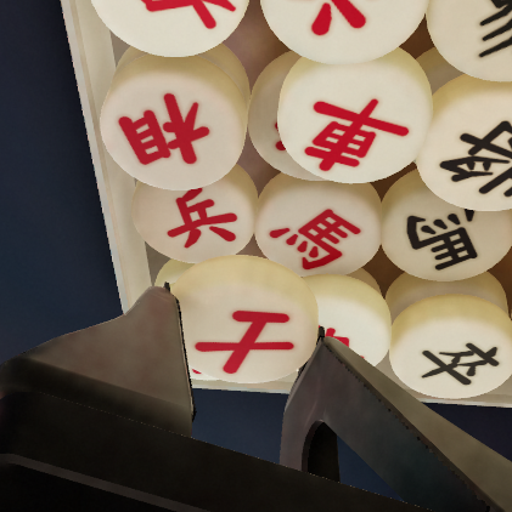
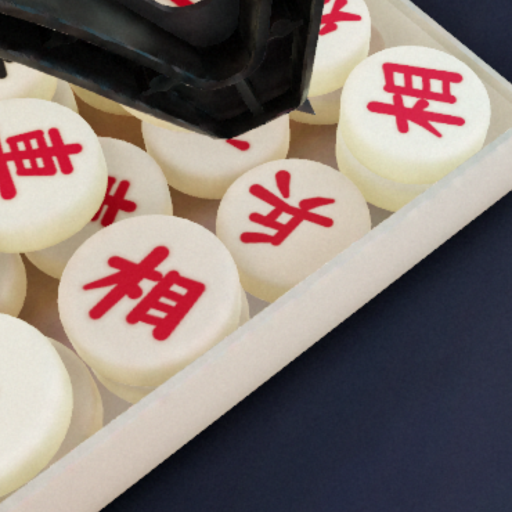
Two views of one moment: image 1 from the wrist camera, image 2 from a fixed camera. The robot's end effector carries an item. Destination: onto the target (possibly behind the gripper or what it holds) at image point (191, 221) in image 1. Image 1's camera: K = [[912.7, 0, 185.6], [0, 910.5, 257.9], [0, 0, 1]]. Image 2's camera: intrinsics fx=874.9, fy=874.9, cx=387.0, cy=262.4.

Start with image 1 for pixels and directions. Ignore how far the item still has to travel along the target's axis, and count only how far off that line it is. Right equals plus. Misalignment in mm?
12.6 mm
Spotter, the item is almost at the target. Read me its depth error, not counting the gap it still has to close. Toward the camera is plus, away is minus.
+8.8 mm
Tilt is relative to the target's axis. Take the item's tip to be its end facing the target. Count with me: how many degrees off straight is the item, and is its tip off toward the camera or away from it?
2 degrees, toward the camera.
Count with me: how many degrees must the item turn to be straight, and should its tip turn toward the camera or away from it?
2 degrees, away from the camera.
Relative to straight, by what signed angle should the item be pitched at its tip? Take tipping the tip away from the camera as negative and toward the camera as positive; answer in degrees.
-2°
